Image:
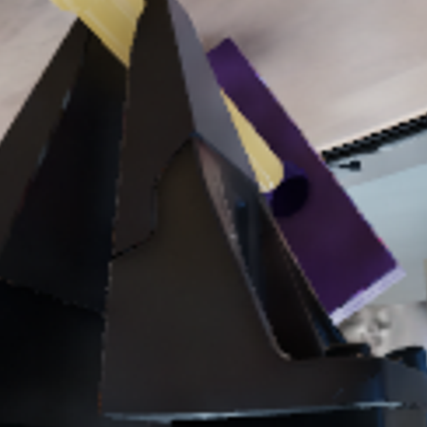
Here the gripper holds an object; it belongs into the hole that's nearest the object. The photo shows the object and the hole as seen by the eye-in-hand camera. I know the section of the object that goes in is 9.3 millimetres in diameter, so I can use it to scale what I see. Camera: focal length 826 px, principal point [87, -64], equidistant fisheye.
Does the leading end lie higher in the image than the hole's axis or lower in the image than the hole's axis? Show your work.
Leading end at [266, 175], hole at [280, 189]
Gap along the axis ≈ 6.2 mm
Pushed straight in, it lands at [272, 181]
Its miss has a component of 9.4 px up in the image
Scale that way ≈ 4.11 px/mm
Offset = 9.4 / 4.11 = 2.3 mm
Final answer: higher
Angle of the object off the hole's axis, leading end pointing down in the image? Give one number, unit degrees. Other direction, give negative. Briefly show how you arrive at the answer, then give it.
Leading end at [266, 175]
50 mm back along its center line: [175, 76]
If it were straight, that would be at [196, 118]
The difference has a component of 47.1 px up in the image
At about 5.28 px/mm, that's 47.1 / 5.28 = 8.9 mm
Its back end leans asin(8.9 / 50) = 10° that way, so its leading end points down in the image
Final answer: 10
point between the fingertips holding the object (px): [131, 4]
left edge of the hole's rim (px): [252, 193]
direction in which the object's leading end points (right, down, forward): [0.50, 0.58, 0.64]
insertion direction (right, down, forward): [0.43, 0.45, 0.78]
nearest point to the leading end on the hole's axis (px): [274, 184]
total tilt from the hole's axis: 11°
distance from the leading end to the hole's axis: 2.9 mm
